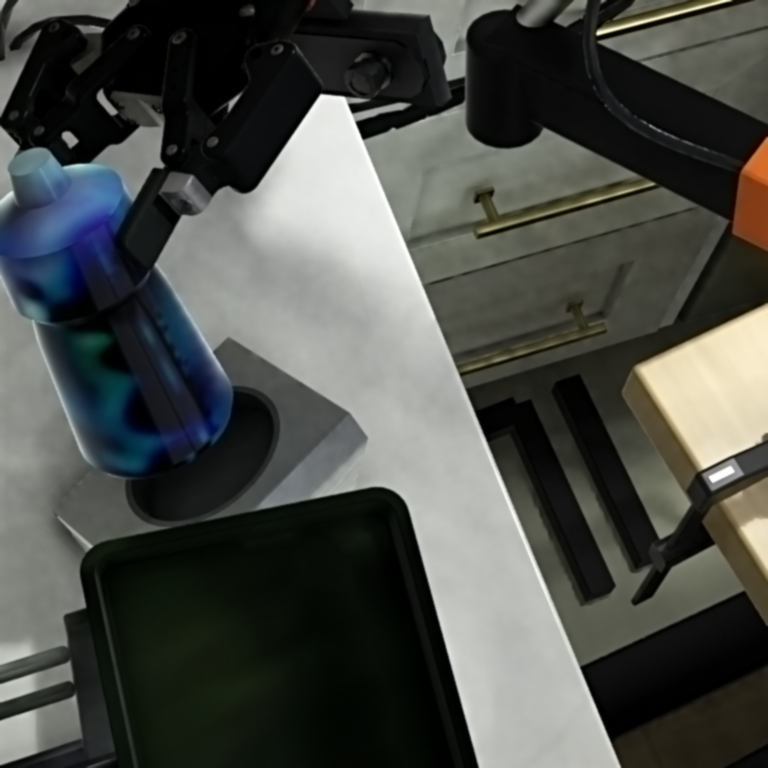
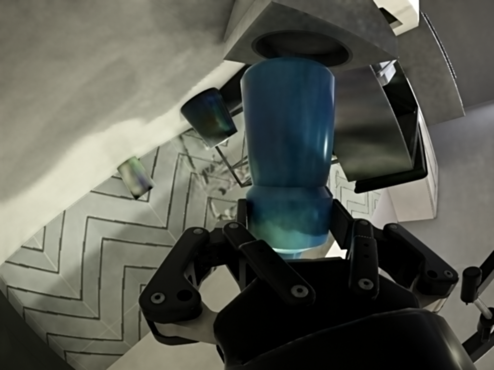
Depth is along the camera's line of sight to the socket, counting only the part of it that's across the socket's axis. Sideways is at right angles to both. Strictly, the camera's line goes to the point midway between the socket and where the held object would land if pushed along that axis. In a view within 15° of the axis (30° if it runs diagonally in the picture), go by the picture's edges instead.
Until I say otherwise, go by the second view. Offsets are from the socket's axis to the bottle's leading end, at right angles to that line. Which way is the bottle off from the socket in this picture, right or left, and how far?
Left, 9.4 mm
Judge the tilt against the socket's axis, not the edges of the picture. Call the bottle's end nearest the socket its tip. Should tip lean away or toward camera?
toward
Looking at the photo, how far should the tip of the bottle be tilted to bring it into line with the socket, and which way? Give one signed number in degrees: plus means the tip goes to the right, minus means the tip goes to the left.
7.0°
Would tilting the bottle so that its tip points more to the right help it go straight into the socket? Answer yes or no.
yes
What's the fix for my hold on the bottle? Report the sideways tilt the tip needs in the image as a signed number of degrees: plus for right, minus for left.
7.0°
